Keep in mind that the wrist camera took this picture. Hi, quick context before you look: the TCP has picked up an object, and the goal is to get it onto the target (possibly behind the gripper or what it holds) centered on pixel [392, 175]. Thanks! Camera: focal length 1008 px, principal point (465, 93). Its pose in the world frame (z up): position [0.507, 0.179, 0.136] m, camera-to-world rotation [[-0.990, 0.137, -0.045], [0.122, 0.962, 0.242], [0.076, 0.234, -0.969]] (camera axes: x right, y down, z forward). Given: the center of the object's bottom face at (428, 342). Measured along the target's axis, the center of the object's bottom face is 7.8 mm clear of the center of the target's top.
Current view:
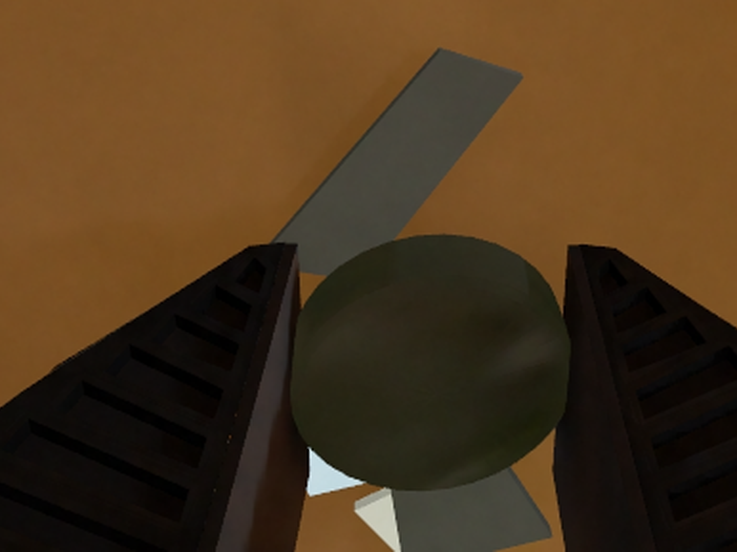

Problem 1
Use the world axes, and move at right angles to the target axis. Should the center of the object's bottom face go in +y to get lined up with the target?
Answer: No

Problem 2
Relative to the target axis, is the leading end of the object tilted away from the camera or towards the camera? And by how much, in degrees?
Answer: Towards, 15 degrees

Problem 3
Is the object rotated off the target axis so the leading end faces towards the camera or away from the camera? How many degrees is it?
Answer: Towards, 15 degrees

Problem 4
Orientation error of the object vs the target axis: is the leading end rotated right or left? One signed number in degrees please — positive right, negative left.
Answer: -3

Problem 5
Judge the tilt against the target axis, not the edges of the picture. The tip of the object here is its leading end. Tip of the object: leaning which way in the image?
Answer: Left

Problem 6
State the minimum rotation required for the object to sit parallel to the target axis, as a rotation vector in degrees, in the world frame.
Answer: [15, 2, 0]

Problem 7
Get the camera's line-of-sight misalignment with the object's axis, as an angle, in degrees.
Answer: 43 degrees

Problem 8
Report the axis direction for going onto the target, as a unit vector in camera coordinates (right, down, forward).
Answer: [-0.08, -0.23, 0.97]

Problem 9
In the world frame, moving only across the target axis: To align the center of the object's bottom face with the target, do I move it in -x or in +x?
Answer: +x

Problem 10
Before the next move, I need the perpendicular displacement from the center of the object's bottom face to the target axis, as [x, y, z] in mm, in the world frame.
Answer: [1.4, -14.6, 0.0]

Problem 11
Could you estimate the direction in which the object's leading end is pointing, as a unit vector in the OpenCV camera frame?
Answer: [-0.14, -0.47, 0.87]

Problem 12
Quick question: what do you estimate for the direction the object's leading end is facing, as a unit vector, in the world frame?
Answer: [0.03, -0.26, -0.96]

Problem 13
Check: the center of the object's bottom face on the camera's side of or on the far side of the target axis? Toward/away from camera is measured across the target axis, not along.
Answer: Far side

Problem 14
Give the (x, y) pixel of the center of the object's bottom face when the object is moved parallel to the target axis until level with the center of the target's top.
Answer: (425, 306)
